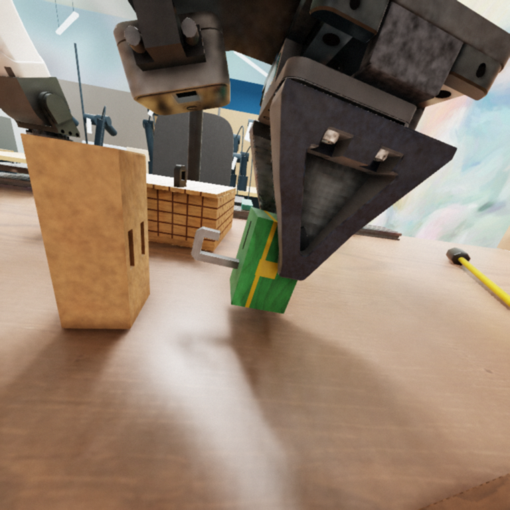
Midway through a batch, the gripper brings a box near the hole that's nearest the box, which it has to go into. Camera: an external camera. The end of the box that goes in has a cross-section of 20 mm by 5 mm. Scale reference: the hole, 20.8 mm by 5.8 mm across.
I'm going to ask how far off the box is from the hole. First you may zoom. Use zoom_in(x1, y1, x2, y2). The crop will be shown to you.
zoom_in(70, 140, 280, 350)
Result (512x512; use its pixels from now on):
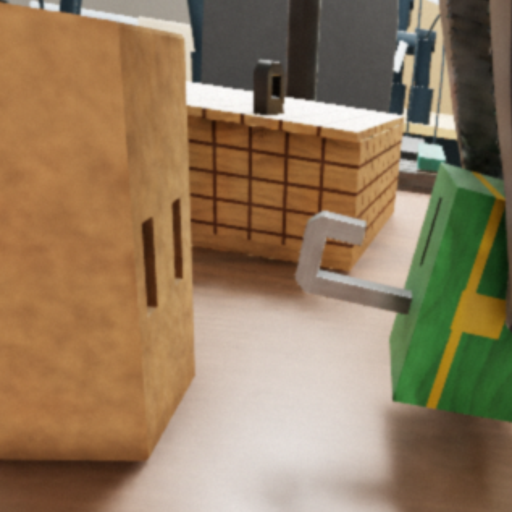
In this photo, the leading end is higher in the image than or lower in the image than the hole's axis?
Higher
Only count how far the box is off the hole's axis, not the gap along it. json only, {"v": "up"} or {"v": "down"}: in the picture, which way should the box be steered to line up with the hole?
{"v": "down"}
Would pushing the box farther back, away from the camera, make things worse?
No
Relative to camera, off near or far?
Near
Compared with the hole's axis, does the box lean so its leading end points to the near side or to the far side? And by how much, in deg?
2° to the near side
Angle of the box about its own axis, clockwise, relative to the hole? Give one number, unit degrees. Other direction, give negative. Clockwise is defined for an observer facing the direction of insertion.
0
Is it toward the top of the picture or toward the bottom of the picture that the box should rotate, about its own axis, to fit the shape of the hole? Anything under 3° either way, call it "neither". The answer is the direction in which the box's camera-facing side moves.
neither
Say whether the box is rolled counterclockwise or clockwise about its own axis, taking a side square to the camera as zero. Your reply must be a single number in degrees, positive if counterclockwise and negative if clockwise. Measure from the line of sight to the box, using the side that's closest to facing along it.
20
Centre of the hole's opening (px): (177, 242)
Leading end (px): (301, 248)
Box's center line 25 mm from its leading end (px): (402, 272)
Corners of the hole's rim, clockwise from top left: (171, 202), (180, 197), (183, 278), (175, 286)
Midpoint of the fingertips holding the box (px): (510, 286)
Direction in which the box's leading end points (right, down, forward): [-0.95, -0.23, -0.23]
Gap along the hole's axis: 29 mm
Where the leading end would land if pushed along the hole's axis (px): (169, 237)
